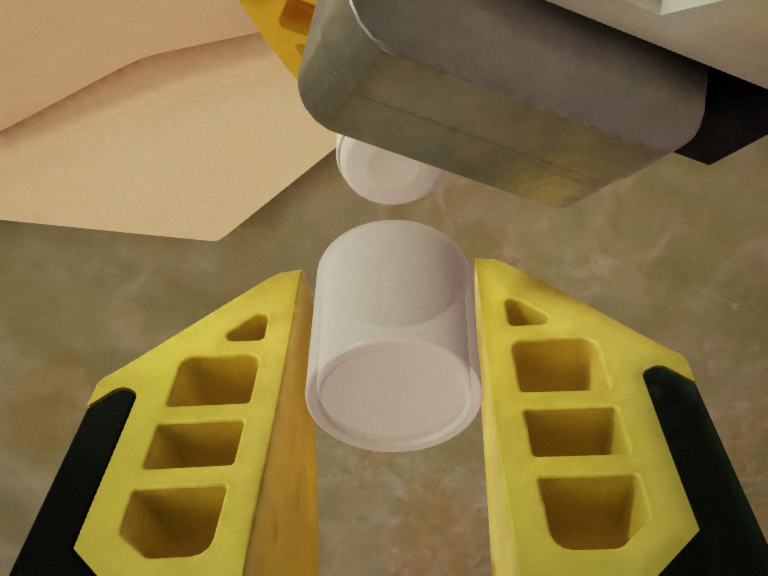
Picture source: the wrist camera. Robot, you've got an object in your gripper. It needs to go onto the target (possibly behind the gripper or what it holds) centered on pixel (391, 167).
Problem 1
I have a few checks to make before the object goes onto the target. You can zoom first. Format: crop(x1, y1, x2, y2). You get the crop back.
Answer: crop(170, 40, 630, 500)
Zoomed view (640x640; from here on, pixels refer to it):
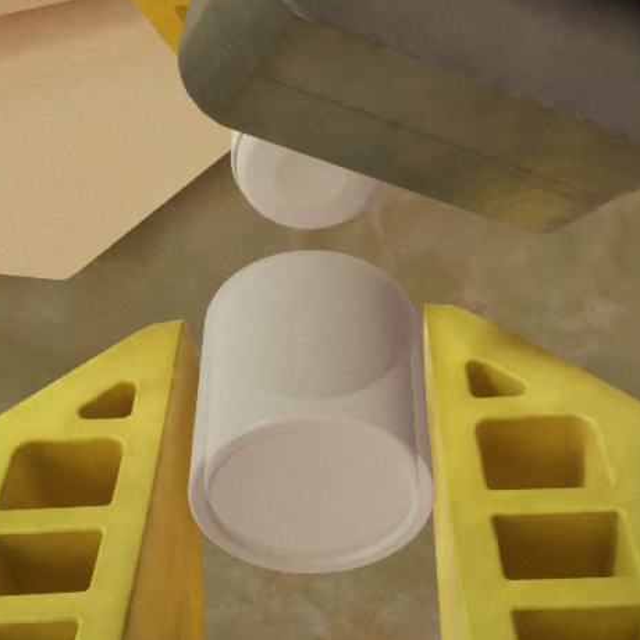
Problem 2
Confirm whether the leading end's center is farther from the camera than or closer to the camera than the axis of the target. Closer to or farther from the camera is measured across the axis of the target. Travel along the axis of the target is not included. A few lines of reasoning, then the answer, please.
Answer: Leading end at (311, 330), target at (308, 176)
Gap along the axis ≈ 33.7 mm
Pushed straight on, it lands at (311, 167)
Its miss has a component of 9.4 px closer to the camera
Scale that way ≈ 5.91 px/mm
Offset = 9.4 / 5.91 = 1.6 mm
Answer: closer
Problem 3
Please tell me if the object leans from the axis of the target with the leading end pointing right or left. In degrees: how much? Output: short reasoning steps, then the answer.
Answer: Leading end at (311, 330)
20 mm back along its center line: (311, 457)
If it were straight, that would be at (310, 455)
The difference has a component of 1.1 px right
At about 9.27 px/mm, that's 1.1 / 9.27 = 0.1 mm
Its rear end leans asin(0.1 / 20) = 0° that way
Answer: 0°
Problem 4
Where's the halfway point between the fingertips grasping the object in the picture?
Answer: (307, 345)
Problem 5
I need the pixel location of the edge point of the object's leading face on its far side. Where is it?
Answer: (310, 403)
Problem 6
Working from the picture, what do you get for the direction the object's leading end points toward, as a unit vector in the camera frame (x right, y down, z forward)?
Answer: [0.01, -0.69, 0.72]
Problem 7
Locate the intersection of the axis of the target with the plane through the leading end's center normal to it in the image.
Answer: (307, 340)
